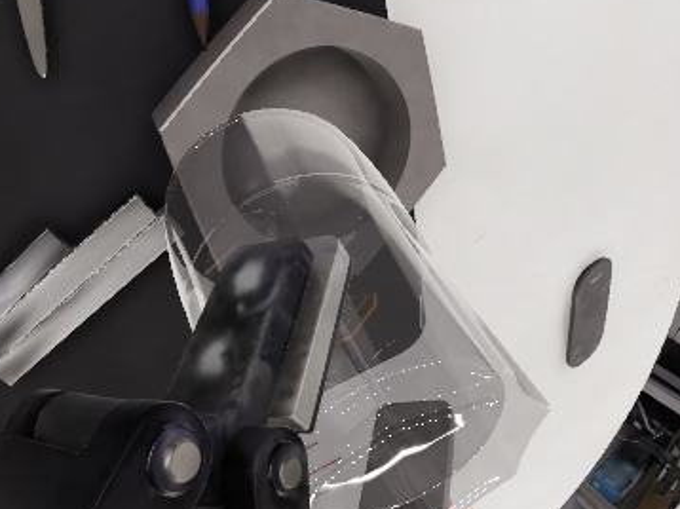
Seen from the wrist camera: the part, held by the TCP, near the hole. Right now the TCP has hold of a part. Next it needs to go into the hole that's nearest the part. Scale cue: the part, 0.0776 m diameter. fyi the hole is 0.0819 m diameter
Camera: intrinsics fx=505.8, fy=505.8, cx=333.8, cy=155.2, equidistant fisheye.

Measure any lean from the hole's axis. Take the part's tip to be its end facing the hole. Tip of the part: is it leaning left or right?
Right.
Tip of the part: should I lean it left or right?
Left.
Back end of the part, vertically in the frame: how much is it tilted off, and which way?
3°, down
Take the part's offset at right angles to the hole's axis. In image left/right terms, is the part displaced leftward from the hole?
Yes
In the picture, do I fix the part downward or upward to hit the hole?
Fix it upward in the picture.
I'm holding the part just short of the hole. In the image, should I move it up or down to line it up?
up
